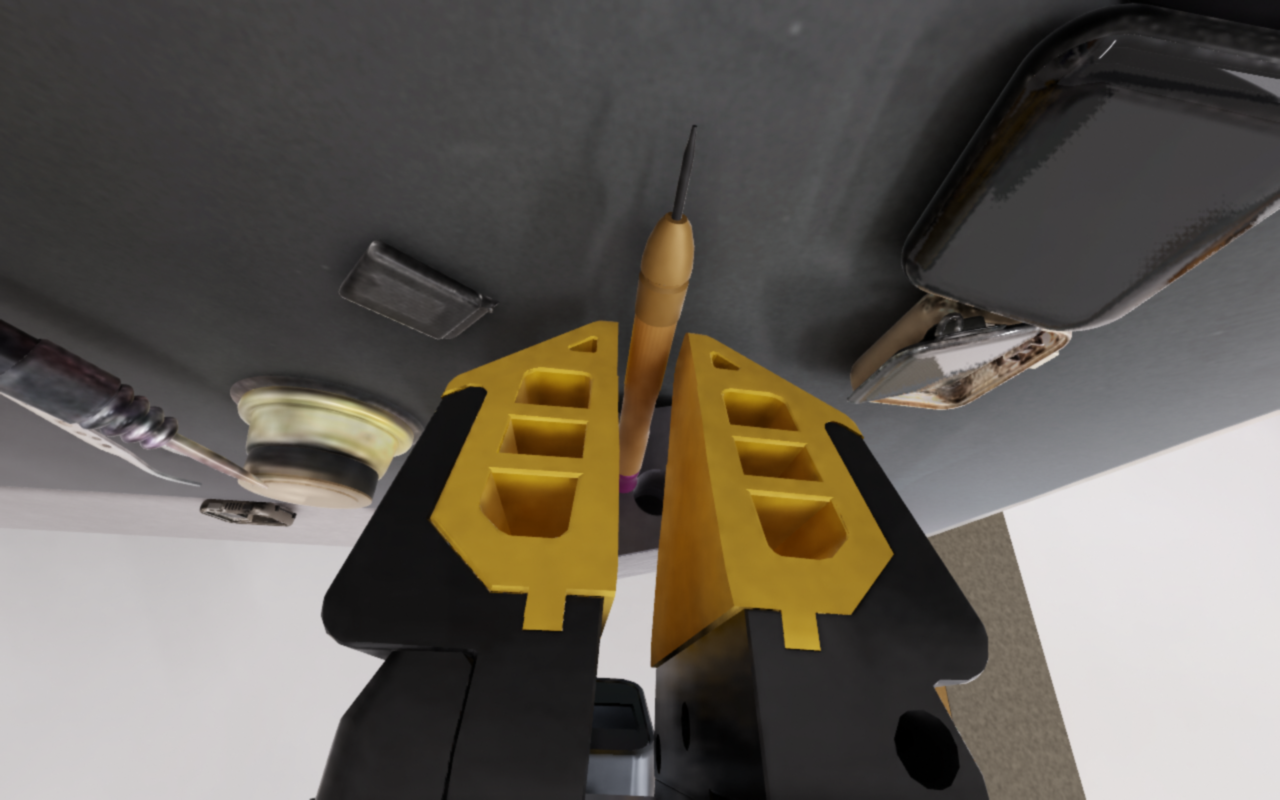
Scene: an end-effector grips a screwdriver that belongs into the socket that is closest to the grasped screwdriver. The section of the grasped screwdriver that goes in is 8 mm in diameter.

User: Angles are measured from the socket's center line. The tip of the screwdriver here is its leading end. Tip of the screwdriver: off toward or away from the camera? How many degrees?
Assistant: Toward, 13°
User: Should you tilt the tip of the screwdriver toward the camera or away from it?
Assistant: away
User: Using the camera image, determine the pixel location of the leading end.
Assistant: [623, 481]
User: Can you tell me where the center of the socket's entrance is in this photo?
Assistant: [656, 491]
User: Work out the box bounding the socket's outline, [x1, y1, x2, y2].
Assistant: [633, 469, 680, 515]
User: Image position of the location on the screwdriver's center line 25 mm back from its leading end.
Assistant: [633, 430]
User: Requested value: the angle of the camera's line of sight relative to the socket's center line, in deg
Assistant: 17
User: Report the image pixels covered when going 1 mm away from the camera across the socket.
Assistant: 3.4
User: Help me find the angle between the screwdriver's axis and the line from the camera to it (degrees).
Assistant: 30
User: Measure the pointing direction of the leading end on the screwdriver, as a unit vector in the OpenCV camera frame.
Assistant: [-0.13, 0.63, 0.77]
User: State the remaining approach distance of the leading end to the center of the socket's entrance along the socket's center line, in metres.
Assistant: 0.0016 m
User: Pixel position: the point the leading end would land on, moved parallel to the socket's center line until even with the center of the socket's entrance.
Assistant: [622, 483]
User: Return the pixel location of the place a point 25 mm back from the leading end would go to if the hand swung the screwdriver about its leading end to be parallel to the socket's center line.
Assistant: [628, 450]
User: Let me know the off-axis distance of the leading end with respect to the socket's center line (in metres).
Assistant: 0.0100
